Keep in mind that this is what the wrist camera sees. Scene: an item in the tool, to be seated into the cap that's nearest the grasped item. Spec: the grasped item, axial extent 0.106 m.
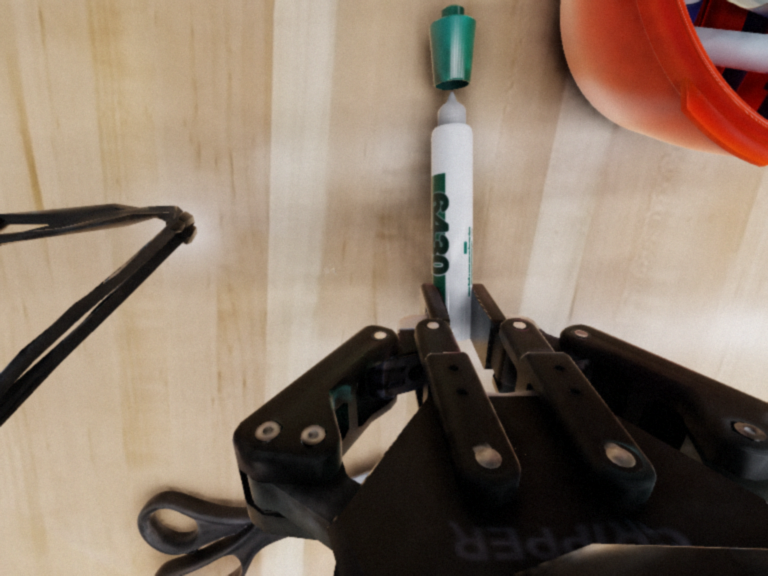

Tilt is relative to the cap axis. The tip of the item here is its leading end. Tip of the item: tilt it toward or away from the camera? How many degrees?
Toward, 8°

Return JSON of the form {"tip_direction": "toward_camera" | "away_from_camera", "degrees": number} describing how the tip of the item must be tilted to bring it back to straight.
{"tip_direction": "toward_camera", "degrees": 8}

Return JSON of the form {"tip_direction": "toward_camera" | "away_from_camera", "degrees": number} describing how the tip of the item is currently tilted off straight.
{"tip_direction": "away_from_camera", "degrees": 8}
